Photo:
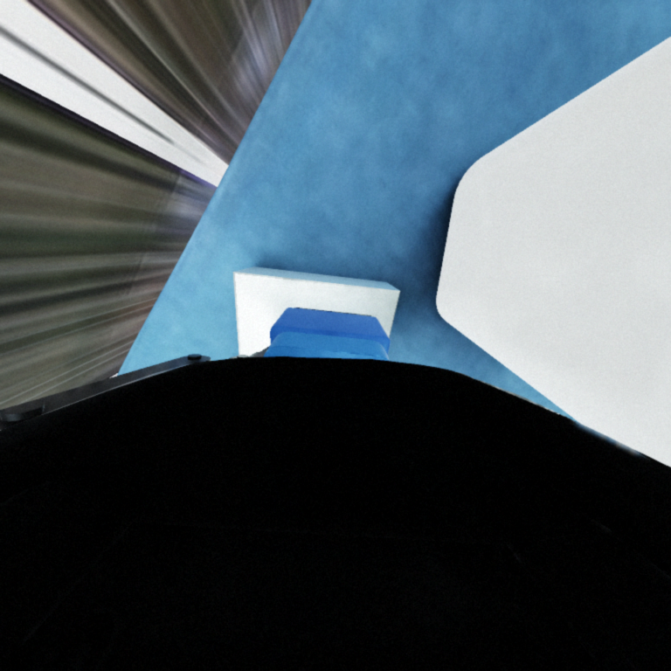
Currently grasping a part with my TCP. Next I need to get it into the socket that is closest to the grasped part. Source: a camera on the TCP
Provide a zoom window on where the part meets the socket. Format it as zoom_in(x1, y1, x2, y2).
zoom_in(250, 260, 410, 420)
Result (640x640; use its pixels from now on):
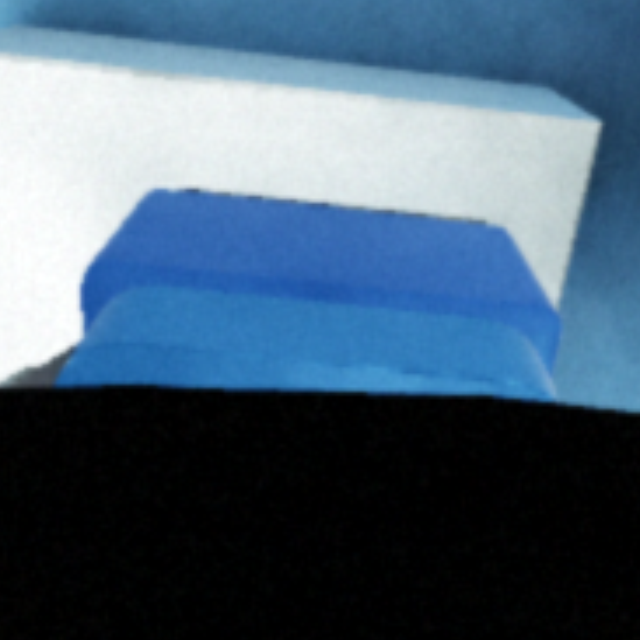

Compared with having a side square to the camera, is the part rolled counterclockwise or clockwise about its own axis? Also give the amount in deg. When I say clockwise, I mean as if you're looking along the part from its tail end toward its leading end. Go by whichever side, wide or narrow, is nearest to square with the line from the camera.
Clockwise, 2.4°

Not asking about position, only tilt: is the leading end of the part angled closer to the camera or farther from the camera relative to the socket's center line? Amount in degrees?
Closer, 0.1°

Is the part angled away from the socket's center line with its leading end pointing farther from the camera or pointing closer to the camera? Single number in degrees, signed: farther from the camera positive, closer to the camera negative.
-0.1

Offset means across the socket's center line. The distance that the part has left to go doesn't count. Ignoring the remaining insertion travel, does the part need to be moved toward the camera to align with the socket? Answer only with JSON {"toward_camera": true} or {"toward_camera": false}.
{"toward_camera": false}

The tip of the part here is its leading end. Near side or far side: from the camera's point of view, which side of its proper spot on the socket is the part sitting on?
Near side

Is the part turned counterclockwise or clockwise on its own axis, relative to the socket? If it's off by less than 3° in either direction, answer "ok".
ok

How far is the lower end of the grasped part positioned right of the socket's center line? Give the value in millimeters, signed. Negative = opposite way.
-3

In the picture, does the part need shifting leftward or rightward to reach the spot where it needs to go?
It needs shifting rightward.
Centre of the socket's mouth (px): (324, 360)
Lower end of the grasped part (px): (311, 372)
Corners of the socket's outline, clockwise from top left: (167, 185), (515, 223), (456, 506), (157, 480)
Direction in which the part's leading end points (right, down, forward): [0.00, -0.39, 0.92]
